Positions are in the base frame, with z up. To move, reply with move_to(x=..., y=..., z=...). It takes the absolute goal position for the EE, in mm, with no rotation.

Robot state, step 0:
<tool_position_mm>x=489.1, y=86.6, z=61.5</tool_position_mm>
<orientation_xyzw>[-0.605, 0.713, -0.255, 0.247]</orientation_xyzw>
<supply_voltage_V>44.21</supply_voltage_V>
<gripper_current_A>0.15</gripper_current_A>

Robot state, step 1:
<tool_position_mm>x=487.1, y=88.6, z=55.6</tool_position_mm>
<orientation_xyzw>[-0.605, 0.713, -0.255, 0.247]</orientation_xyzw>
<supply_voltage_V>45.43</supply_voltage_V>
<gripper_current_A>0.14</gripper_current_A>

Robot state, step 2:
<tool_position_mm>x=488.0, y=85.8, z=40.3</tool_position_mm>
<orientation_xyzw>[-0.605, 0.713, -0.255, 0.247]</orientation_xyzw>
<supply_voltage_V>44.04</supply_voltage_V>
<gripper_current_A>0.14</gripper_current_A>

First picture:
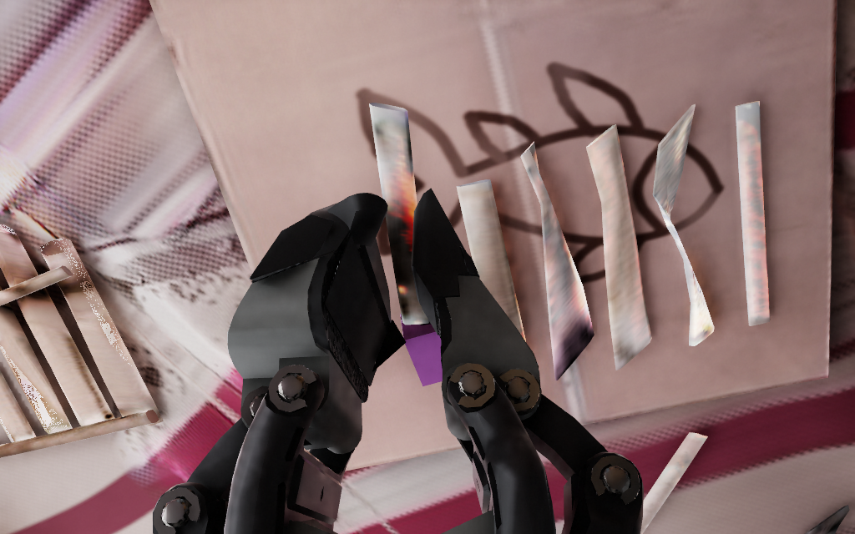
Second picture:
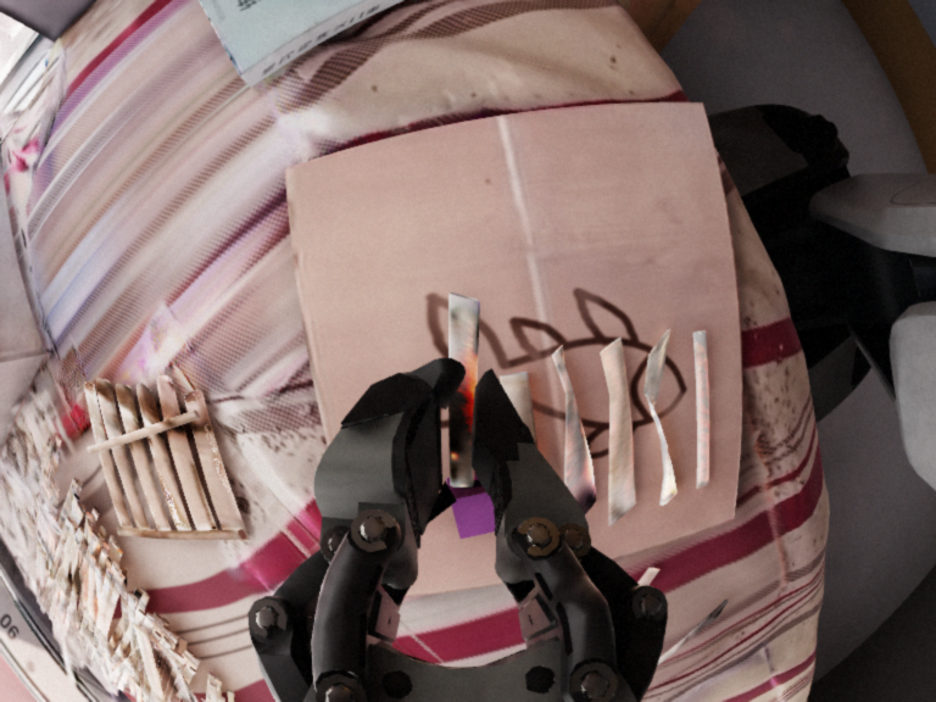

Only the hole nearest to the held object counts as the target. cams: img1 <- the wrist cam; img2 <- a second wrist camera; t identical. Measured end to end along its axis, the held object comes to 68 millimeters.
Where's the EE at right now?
x=488.0, y=85.8, z=40.3

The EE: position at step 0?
x=489.1, y=86.6, z=61.5

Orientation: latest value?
[-0.605, 0.713, -0.255, 0.247]
